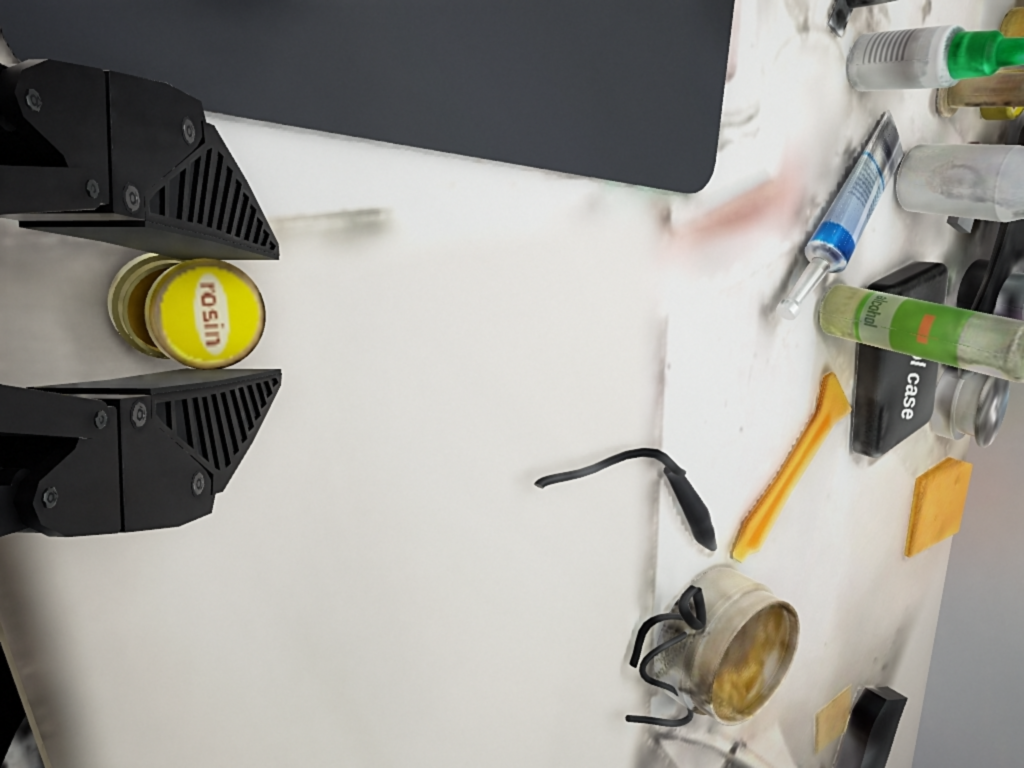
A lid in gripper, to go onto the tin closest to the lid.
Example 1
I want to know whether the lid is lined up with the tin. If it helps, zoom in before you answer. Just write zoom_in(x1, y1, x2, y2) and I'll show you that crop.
zoom_in(50, 160, 340, 450)
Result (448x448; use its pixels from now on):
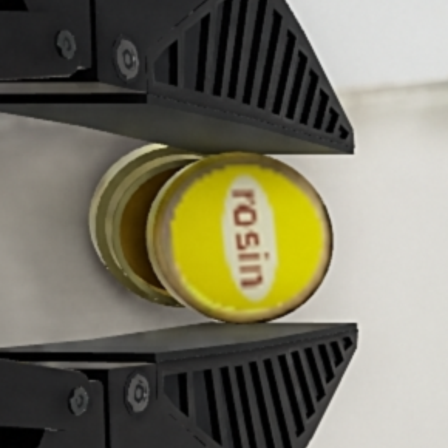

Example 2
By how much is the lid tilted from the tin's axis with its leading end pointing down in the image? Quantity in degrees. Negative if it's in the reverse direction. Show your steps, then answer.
Leading end at (238,239)
10 mm back along its center line: (251,238)
If it were straight, that would be at (253,249)
The difference has a component of 10.9 px up in the image
At about 5.73 px/mm, that's 10.9 / 5.73 = 1.9 mm
Its tail end leans asin(1.9 / 10) = 11° that way, so its leading end points down in the image
=> 11

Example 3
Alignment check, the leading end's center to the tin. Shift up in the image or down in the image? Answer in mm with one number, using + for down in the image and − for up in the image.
-0.8

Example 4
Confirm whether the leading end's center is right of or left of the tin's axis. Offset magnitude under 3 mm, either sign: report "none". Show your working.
Leading end at (238,239), tin at (194,234)
Gap along the axis ≈ 4.7 mm
Pushed straight on, it lands at (231,234)
Its miss has a component of 36.2 px right
Scale that way ≈ 5.87 px/mm
Offset = 36.2 / 5.87 = 6.2 mm
=> right

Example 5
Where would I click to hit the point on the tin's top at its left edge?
(111,243)

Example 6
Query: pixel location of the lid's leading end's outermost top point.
(223,154)

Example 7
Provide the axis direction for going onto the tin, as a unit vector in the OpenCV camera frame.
[-0.58, -0.25, 0.78]

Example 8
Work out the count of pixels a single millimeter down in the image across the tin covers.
5.5

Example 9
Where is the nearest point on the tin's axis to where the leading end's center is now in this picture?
(201,238)

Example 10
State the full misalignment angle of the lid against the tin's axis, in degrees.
11 degrees
